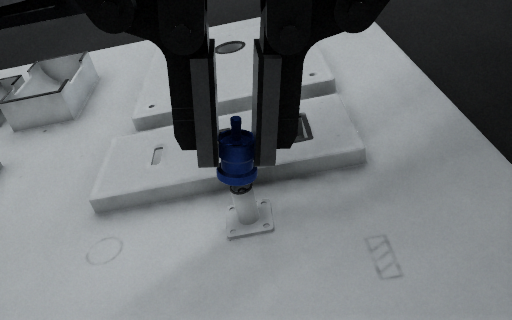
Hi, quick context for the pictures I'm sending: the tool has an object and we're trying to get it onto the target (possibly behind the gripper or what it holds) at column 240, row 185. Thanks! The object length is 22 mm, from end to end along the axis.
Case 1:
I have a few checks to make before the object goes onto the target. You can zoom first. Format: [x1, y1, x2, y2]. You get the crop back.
[180, 90, 310, 220]
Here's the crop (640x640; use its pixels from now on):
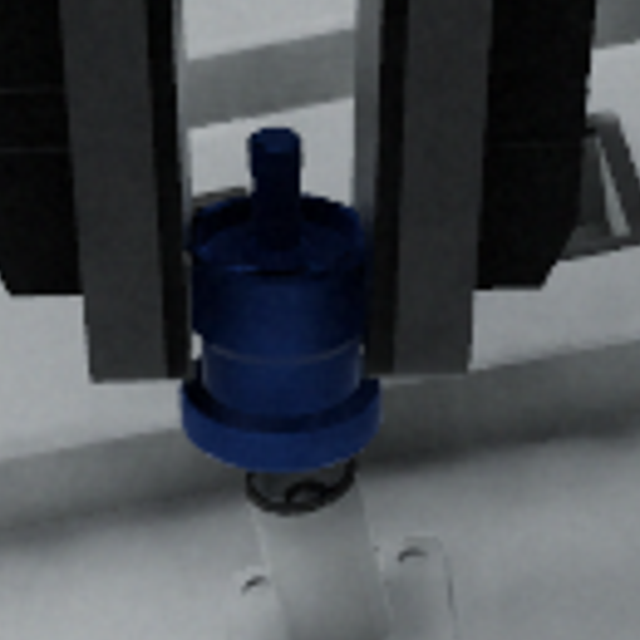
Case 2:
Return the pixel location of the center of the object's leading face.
(281, 420)
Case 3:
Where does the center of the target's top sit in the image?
(299, 471)
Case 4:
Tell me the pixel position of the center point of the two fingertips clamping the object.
(275, 227)
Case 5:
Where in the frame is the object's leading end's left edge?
(180, 429)
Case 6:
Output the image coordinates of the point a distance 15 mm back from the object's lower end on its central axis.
(280, 234)
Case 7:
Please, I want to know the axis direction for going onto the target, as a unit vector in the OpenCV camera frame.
[0.18, 0.80, 0.57]
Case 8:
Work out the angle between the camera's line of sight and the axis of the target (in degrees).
52
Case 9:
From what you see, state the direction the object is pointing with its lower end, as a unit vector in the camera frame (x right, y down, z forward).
[-0.01, 0.86, 0.51]
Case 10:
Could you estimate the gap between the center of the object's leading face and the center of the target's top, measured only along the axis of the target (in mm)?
4.5
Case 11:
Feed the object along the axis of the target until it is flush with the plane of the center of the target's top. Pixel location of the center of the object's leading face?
(294, 469)
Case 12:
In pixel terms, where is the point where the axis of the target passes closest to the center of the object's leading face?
(286, 422)
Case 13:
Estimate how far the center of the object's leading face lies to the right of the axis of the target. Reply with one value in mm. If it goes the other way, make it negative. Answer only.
-0.3
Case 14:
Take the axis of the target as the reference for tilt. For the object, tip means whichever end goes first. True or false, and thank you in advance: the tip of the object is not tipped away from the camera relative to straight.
True
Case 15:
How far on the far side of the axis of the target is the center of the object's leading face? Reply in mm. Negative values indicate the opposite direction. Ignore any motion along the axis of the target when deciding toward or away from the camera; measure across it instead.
0.4
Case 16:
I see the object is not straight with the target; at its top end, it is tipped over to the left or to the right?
It is tipped to the right.
